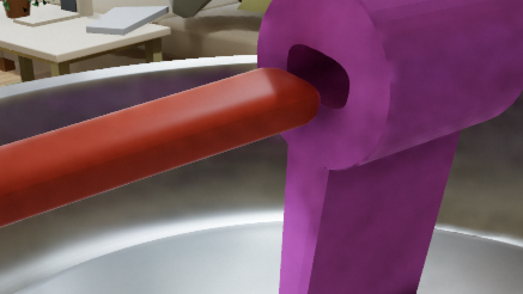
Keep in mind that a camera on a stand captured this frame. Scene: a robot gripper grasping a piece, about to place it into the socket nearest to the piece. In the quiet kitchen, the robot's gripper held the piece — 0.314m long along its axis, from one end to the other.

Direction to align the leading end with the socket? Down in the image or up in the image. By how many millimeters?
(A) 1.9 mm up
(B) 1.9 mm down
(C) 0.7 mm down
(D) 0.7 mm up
A

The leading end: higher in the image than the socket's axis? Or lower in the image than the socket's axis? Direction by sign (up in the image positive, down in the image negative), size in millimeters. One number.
-1.9

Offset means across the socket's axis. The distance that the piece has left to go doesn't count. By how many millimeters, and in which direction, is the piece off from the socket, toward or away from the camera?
4.3 mm away from the camera

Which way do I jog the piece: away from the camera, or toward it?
toward

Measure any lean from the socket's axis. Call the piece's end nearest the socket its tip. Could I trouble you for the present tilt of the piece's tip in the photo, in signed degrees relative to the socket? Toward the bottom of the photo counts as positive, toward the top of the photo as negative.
-3°

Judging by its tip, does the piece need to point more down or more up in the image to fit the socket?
down

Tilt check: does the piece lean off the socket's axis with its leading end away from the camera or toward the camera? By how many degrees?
1 degree toward
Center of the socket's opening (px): [316, 76]
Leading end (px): [303, 89]
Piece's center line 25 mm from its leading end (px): [202, 121]
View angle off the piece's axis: 51 degrees
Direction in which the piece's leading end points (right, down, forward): [0.80, -0.28, 0.53]

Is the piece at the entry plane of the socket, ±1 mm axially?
Yes
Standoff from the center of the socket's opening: 0.6 mm
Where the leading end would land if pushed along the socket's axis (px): [305, 88]
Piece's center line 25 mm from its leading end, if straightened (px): [202, 115]
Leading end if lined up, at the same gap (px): [314, 76]
